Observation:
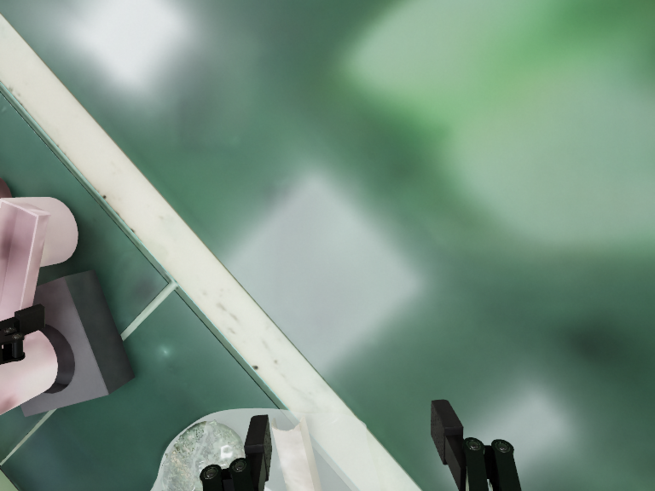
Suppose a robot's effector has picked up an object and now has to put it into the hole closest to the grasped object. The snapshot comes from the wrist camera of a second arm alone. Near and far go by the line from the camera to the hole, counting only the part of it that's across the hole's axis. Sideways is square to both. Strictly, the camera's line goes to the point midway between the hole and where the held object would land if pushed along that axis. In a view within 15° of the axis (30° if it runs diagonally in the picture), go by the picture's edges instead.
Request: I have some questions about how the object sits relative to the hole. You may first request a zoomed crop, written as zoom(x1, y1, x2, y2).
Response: zoom(0, 310, 130, 440)
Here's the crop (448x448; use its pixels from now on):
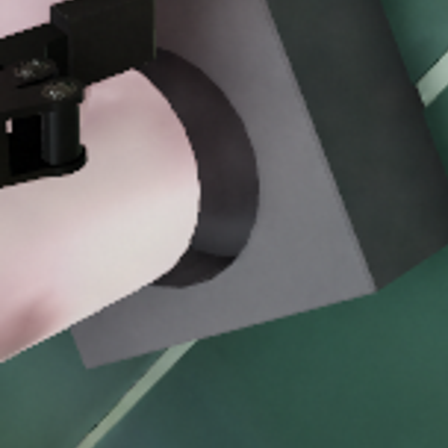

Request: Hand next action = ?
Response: Move the object 4.5 mm toward the bottom of the picture and 4.1 mm nearer to the camera. Then guide it straight in.

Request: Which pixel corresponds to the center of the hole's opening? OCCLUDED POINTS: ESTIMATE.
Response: [150, 166]

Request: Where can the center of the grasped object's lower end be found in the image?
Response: [97, 169]

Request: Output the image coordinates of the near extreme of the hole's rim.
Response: [244, 125]

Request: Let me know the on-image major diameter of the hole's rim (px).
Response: 257 px

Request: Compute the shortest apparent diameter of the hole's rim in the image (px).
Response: 201 px

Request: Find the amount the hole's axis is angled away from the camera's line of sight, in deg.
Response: 52°

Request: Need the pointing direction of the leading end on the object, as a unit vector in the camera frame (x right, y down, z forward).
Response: [0.23, -0.12, 0.97]

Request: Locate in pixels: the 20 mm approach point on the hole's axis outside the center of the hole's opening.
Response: [71, 202]

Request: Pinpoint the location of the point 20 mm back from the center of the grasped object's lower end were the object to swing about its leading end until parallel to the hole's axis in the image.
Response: [13, 206]

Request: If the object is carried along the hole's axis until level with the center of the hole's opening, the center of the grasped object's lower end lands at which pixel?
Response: [130, 155]
